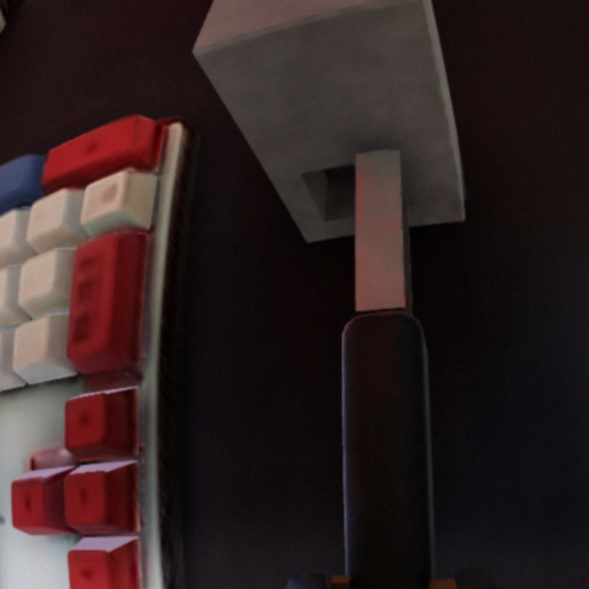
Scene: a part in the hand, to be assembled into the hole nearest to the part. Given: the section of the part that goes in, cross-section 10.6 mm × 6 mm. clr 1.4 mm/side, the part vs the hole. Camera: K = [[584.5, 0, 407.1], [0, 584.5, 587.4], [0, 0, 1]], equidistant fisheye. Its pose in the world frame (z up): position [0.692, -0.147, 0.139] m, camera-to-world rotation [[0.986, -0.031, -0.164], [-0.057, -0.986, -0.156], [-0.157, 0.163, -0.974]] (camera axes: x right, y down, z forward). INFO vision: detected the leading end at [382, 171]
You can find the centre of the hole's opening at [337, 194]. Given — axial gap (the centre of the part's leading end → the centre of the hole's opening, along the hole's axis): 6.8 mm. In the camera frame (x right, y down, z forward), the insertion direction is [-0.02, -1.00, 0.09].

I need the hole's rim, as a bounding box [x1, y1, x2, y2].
[299, 163, 372, 222]
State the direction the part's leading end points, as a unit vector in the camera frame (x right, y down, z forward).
[-0.03, -1.00, -0.03]
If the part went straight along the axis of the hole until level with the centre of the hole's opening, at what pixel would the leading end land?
[383, 142]
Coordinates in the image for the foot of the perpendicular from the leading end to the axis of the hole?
[336, 222]
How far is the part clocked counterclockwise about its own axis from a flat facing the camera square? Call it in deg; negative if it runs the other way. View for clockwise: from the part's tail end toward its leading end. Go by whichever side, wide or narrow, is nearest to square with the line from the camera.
+7.6
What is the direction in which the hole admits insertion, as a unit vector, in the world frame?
[0.00, 0.97, -0.24]
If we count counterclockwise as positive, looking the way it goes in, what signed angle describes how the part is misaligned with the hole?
-4.2°
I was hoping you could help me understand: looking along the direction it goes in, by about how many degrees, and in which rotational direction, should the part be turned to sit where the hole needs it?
4.2° counterclockwise
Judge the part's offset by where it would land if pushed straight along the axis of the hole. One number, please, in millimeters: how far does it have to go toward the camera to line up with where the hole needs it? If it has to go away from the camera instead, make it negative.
-12.6 mm
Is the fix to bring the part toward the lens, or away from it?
Away from the lens, 12.6 mm.
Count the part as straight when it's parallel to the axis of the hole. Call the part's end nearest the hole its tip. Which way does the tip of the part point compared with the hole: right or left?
Left
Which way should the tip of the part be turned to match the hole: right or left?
Right
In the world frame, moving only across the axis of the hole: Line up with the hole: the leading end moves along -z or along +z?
-z
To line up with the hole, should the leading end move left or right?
left
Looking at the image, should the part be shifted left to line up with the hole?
Yes
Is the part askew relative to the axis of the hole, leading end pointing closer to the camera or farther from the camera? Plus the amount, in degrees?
closer, 6.3°
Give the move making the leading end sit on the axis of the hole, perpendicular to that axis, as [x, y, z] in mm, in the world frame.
[-9.9, -2.5, -10.1]
